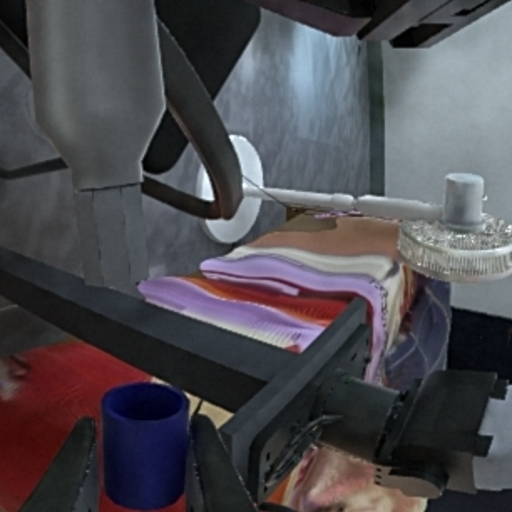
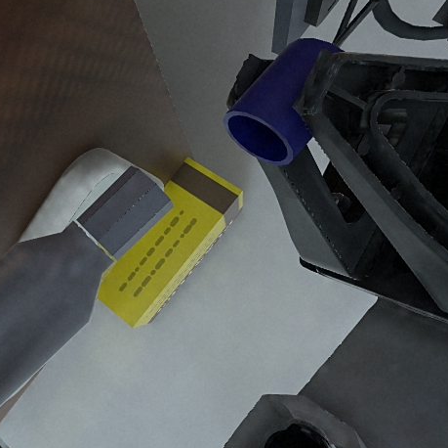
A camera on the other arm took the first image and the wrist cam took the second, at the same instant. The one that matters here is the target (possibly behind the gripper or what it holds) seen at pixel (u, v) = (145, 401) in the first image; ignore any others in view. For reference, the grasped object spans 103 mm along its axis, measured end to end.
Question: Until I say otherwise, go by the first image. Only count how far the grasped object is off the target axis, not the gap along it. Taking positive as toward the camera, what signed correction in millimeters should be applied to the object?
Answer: +8.4 mm

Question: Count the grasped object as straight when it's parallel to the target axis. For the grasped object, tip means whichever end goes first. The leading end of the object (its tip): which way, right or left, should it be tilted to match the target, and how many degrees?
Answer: Left, 7°

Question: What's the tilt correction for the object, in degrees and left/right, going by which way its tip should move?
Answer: 7° left

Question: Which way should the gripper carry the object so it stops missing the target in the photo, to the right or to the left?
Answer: It should carry it to the right.

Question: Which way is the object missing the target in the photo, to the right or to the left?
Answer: It's missing it to the left.
